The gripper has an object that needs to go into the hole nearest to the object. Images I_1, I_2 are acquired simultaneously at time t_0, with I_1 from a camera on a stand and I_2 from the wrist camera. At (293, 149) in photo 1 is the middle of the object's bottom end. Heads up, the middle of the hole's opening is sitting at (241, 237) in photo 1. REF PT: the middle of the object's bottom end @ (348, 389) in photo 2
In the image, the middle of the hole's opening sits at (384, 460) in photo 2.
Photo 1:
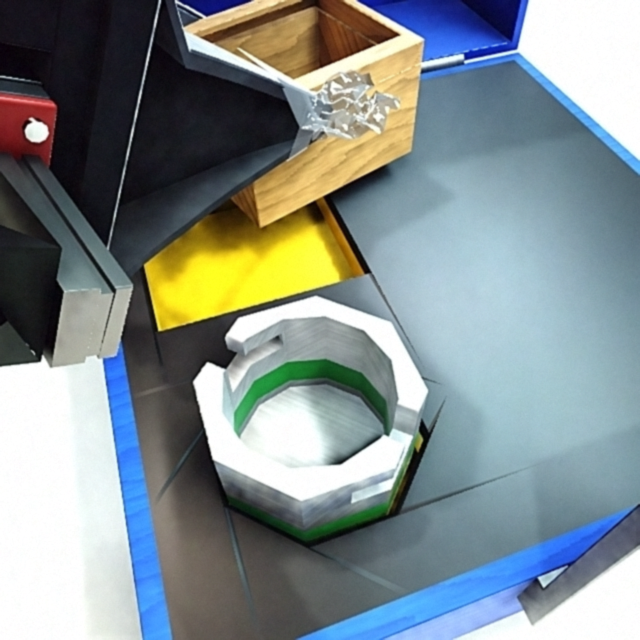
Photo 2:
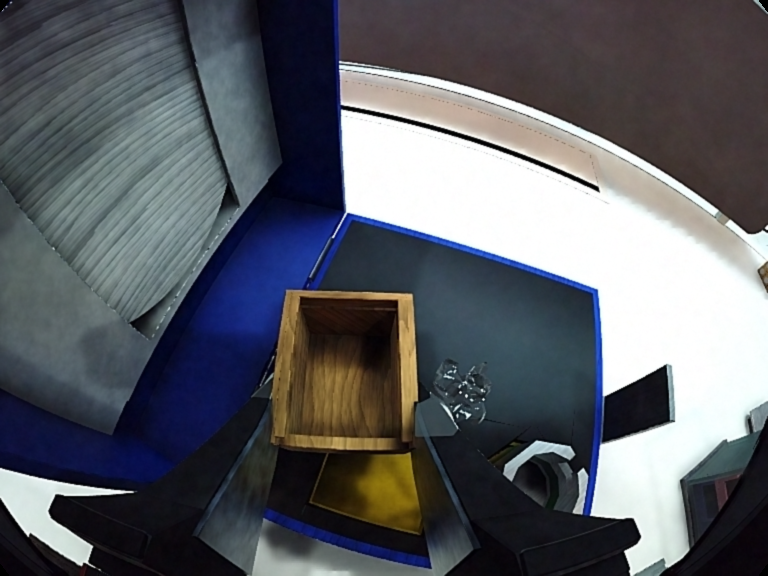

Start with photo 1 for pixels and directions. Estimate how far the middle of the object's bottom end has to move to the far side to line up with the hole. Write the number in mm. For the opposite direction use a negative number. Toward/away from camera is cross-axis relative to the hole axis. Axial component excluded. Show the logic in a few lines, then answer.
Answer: Leading end at (293, 149), hole at (241, 237)
Gap along the axis ≈ 7.6 mm
Pushed straight in, it lands at (295, 169)
Its miss has a component of 62.1 px to the far side
Scale that way ≈ 2.23 px/mm
Offset = 62.1 / 2.23 = 27.8 mm
Answer: -27.8
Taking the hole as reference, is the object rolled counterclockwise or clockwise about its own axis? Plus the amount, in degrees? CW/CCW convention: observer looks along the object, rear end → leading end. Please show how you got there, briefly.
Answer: Across its leading end, its midline runs from (216, 185) to (363, 116)
Matched to the hole, that would run from (206, 169) to (376, 129)
So it's rolled about 17° counterclockwise
Answer: counterclockwise, 17°
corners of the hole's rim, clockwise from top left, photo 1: (126, 206), (310, 163), (370, 272), (154, 332)
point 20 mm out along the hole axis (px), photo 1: (232, 180)
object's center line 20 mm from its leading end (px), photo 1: (289, 87)
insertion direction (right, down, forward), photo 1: [0.02, 0.61, 0.79]
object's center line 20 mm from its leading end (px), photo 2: (346, 376)
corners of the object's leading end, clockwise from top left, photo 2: (299, 328), (401, 332), (405, 454), (289, 450)
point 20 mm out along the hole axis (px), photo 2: (389, 458)
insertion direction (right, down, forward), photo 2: [-0.07, 0.54, 0.84]
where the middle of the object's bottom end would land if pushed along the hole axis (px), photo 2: (348, 393)
